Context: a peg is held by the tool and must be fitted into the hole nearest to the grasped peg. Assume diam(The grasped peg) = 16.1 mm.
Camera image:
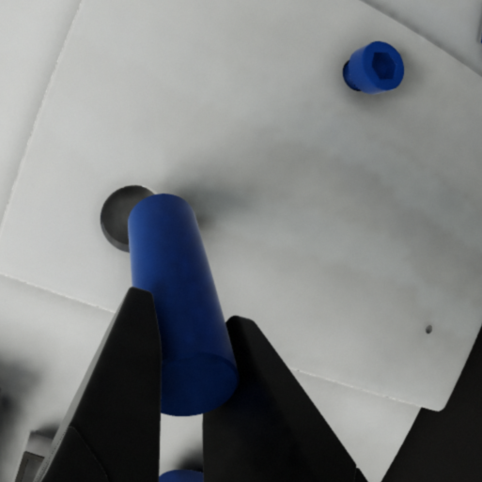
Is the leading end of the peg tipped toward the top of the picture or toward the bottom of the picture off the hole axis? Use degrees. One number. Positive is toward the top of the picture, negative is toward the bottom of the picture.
+27
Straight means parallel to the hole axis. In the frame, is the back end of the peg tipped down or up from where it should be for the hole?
down
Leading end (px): [161, 222]
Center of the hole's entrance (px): [134, 219]
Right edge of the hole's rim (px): [168, 219]
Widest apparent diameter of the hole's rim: 68 px
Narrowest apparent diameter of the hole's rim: 66 px
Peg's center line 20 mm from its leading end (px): [170, 274]
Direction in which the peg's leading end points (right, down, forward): [-0.05, -0.61, 0.79]
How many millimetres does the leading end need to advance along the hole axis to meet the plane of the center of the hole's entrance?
Can't tell exactly from nearly end-on: roughly 4 to 18 mm. A look from the side would help.
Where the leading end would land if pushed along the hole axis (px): [159, 220]
